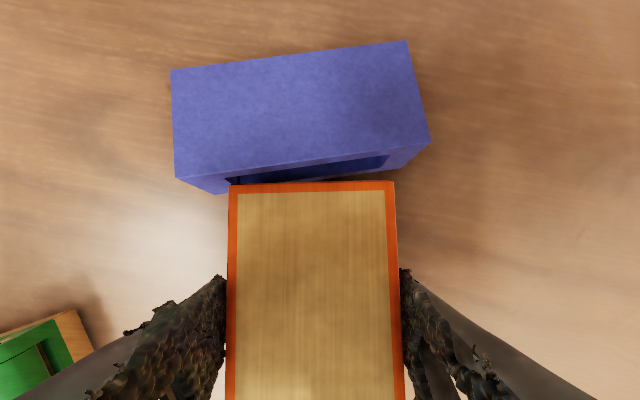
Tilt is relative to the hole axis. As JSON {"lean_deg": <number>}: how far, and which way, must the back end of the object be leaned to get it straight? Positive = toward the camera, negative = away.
{"lean_deg": 4}
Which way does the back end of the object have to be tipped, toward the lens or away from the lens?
Toward the lens
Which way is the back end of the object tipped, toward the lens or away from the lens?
Away from the lens
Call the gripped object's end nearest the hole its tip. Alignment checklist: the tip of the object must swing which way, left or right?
left
